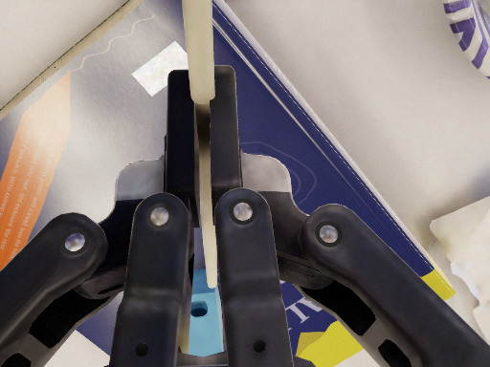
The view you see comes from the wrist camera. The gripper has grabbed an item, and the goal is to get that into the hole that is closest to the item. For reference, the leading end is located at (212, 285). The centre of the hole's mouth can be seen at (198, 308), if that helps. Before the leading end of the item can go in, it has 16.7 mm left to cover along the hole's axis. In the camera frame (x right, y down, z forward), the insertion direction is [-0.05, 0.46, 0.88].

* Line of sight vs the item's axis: 19 deg
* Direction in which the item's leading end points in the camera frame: [-0.03, 0.49, 0.87]
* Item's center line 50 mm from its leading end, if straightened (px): (212, 244)
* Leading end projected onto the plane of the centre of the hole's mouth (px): (212, 295)
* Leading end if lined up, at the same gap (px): (198, 298)

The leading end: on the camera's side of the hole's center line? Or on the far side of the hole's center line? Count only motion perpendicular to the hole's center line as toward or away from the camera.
Far side

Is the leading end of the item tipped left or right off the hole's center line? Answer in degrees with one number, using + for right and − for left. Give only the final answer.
+1

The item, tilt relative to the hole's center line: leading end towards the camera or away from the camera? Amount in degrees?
Towards, 1 deg

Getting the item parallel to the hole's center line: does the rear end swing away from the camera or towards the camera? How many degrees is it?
Towards, 1 deg
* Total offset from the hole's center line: 9.0 mm
